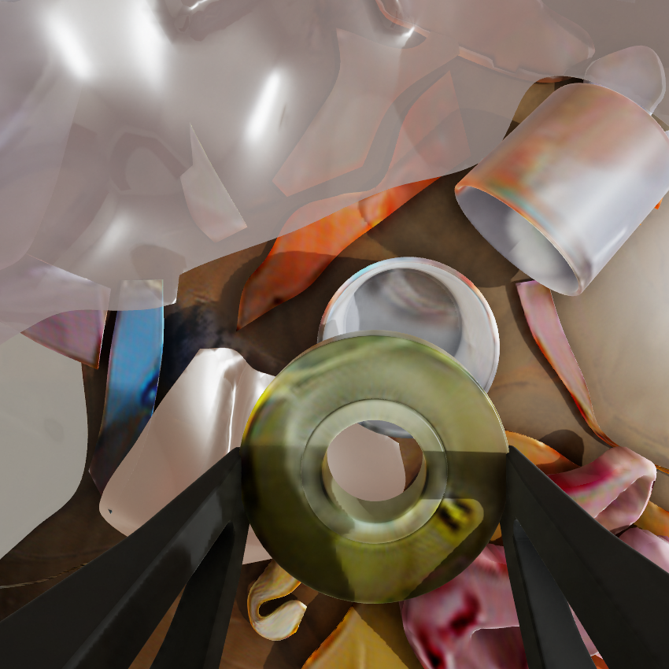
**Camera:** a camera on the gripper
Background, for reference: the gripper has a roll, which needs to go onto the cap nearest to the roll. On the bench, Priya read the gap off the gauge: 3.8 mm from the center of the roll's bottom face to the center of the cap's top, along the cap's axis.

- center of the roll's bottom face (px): [375, 453]
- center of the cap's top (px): [408, 348]
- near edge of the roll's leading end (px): [368, 329]
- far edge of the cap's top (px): [412, 440]
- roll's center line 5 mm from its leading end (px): [374, 462]
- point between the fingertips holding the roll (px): [374, 467]
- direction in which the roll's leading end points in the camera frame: [0.00, -0.04, 1.00]
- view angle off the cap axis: 11°
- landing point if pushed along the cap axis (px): [375, 446]
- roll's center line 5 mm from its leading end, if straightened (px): [374, 462]

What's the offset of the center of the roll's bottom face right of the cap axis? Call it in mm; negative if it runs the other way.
-8.9

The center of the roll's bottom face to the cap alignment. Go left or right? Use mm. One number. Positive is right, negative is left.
8.9

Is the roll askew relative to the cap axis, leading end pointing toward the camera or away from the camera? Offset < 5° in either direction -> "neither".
neither

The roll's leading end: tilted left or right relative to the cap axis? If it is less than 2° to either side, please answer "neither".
neither

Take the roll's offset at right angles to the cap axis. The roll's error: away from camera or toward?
Away from the camera.

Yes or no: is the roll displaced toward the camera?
No
